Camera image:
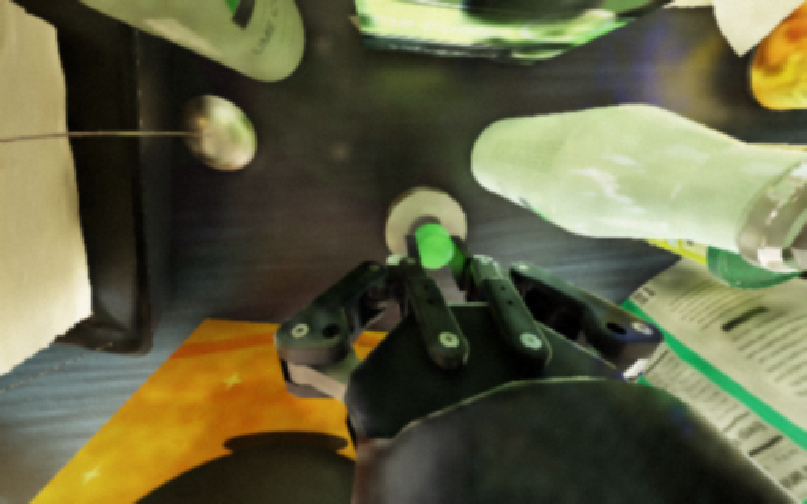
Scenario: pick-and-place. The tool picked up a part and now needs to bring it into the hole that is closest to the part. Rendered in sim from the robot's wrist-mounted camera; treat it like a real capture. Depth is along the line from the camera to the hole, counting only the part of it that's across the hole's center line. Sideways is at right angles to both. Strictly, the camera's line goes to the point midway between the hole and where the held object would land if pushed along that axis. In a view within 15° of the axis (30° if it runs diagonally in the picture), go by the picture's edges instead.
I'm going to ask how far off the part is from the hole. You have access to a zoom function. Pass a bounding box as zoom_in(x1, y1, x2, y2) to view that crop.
zoom_in(370, 170, 530, 330)
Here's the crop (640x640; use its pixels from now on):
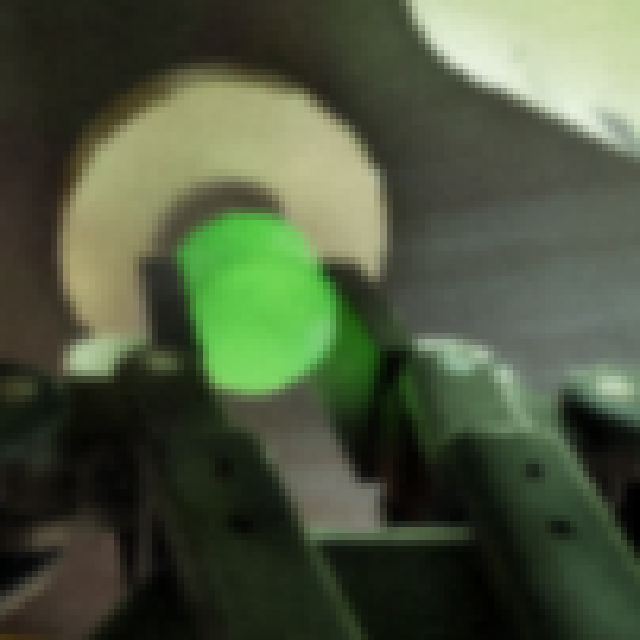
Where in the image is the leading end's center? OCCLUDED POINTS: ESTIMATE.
[240, 278]
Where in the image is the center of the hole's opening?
[224, 248]
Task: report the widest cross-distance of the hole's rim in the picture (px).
147 px
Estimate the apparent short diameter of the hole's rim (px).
132 px
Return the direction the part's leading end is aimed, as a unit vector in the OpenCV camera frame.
[-0.08, -0.47, 0.88]
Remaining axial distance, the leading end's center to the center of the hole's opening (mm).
Can't tell exactly from this far: about 0 to 17 mm. A closer look would settle it.
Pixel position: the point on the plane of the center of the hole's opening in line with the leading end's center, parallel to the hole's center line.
[228, 254]
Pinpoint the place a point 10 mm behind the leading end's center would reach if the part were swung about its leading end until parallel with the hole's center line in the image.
[252, 302]
